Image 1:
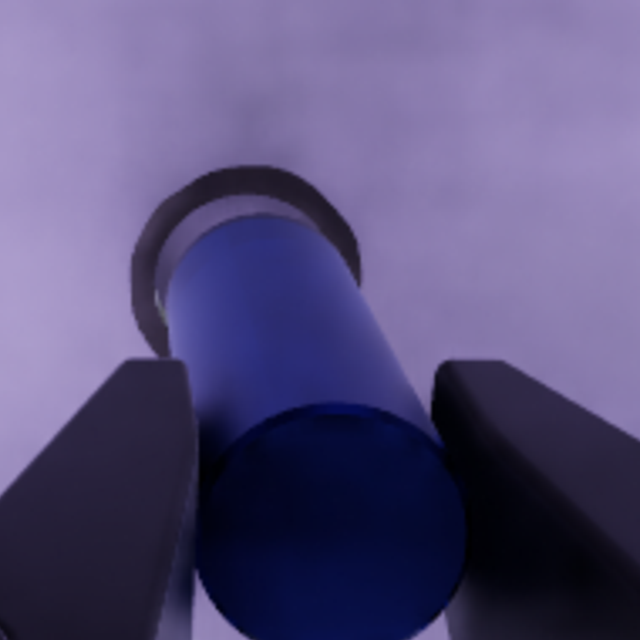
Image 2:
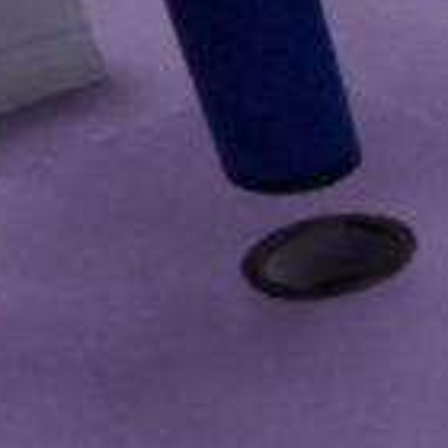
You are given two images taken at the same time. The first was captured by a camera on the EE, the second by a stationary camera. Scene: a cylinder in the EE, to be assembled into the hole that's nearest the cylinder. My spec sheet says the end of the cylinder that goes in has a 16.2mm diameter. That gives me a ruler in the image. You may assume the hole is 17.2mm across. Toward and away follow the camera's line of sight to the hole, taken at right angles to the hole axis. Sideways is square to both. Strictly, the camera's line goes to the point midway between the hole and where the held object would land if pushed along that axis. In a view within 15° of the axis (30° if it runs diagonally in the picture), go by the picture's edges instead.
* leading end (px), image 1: (259, 303)
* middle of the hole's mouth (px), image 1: (245, 283)
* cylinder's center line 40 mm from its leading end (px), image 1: (311, 472)
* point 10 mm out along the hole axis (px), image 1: (255, 312)
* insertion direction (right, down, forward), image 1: [0.01, -0.23, 0.97]
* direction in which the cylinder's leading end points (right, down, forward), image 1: [0.03, -0.23, 0.97]
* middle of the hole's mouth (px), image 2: (330, 253)
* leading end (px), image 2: (294, 165)
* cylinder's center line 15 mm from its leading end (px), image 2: (256, 40)
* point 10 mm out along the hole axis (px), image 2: (306, 180)
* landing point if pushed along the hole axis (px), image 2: (325, 260)
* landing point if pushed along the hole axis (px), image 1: (246, 267)

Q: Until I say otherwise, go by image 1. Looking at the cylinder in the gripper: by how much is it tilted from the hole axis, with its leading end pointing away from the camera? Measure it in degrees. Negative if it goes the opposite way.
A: 0

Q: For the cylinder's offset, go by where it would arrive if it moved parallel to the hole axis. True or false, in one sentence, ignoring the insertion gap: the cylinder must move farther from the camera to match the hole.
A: True, it must move farther from the camera.

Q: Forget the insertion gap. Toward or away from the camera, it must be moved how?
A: Away from the camera

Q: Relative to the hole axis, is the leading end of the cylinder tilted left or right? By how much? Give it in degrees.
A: right, 1°

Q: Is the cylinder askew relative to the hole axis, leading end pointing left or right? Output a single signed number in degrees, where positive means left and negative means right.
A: -1
